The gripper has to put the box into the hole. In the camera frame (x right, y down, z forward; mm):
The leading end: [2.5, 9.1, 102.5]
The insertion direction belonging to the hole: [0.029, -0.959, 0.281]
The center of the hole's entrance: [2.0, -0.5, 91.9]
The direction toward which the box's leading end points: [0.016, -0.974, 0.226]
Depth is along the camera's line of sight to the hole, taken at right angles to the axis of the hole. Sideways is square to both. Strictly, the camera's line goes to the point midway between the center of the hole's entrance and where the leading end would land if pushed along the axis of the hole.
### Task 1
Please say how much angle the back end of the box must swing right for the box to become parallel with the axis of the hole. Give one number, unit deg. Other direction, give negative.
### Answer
-0.7

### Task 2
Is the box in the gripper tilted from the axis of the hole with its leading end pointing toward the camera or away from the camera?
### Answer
Toward

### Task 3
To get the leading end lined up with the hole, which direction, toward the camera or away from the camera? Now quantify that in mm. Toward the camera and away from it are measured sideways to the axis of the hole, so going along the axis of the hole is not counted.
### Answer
Toward, 12.8 mm

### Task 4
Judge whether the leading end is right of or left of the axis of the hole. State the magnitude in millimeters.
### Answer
Right, 0.5 mm
